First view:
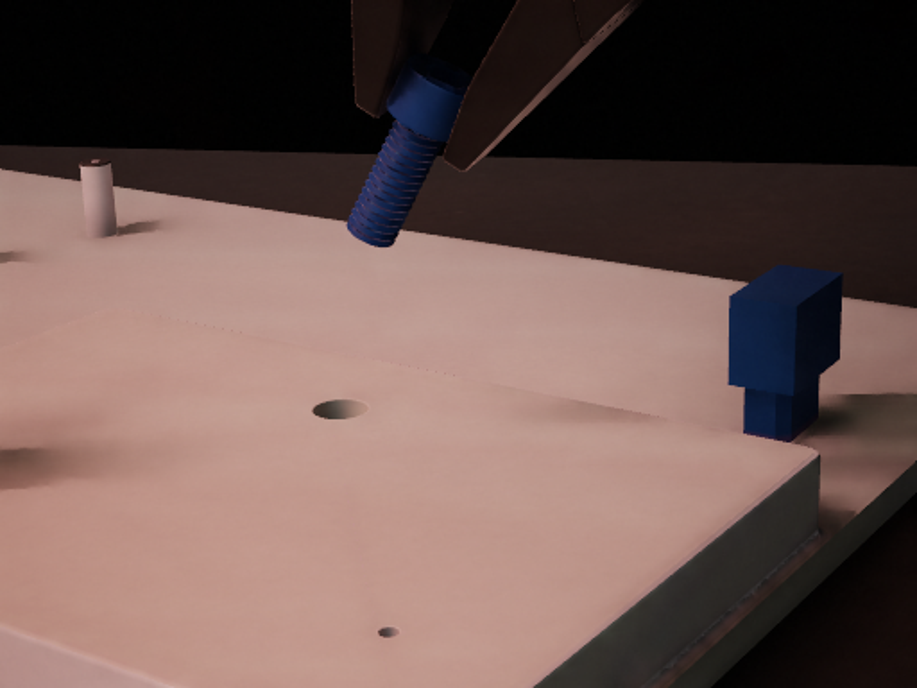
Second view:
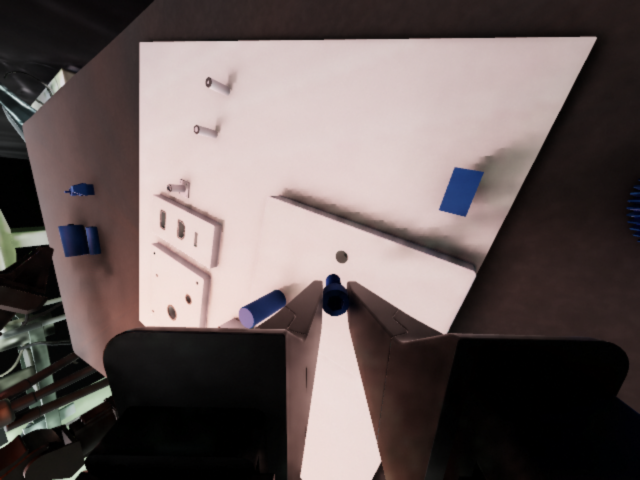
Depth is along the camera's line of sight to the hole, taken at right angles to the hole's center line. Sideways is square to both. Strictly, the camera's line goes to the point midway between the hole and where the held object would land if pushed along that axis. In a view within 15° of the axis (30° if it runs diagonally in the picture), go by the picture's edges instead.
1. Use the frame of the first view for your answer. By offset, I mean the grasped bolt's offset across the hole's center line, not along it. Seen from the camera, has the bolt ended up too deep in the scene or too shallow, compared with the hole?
Too shallow
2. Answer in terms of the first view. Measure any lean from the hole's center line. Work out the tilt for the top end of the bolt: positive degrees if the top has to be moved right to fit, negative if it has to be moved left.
-26°
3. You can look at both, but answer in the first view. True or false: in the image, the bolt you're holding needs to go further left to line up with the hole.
True
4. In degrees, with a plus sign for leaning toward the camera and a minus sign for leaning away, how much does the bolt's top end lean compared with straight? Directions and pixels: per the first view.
+12°
